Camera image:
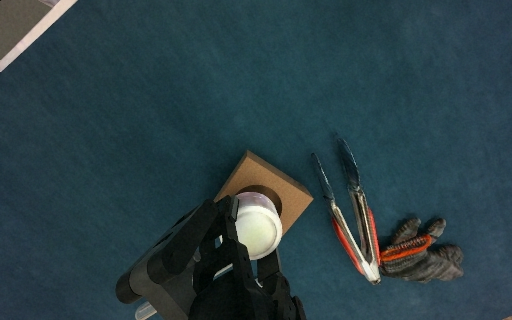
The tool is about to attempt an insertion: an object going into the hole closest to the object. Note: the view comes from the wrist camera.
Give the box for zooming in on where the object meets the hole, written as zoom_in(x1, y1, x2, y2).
zoom_in(190, 160, 290, 260)
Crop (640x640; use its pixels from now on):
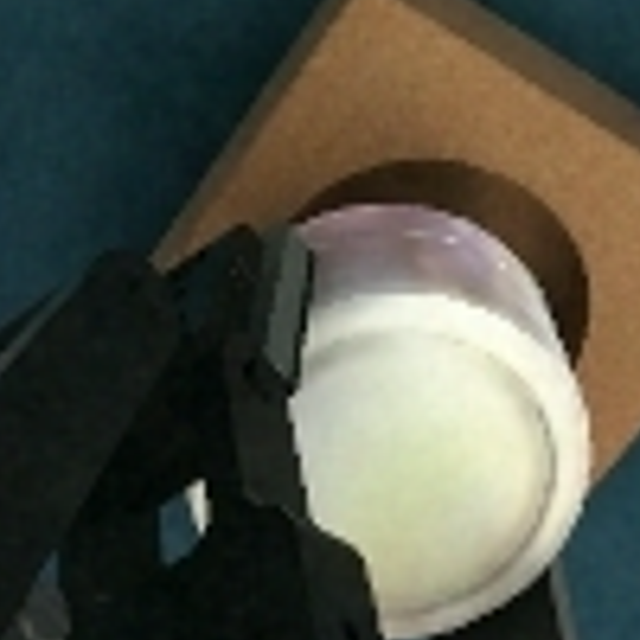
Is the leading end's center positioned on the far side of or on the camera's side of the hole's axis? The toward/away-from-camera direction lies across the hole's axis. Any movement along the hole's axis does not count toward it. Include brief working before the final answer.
Leading end at (381, 360), hole at (424, 312)
Gap along the axis ≈ 10.4 mm
Pushed straight in, it lands at (381, 326)
Its miss has a component of 13.3 px away from the camera
Scale that way ≈ 4.88 px/mm
Offset = 13.3 / 4.88 = 2.7 mm
Answer: far side
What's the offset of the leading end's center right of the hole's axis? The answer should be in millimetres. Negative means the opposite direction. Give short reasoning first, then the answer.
Leading end at (381, 360), hole at (424, 312)
Gap along the axis ≈ 10.4 mm
Pushed straight in, it lands at (381, 326)
Its miss has a component of 42.6 px left
Scale that way ≈ 5.53 px/mm
Offset = 42.6 / 5.53 = 7.7 mm
Answer: -7.7
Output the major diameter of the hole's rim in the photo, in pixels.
333 px
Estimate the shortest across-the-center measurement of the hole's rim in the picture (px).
293 px
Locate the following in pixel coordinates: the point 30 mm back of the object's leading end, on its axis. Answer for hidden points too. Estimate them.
(392, 473)
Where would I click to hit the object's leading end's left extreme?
(208, 371)
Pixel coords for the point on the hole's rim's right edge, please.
(590, 307)
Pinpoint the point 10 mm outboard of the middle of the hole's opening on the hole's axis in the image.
(426, 344)
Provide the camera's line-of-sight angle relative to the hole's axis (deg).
32 degrees
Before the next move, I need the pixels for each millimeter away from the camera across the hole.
4.9
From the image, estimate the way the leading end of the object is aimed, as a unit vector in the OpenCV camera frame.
[-0.09, -0.23, 0.97]
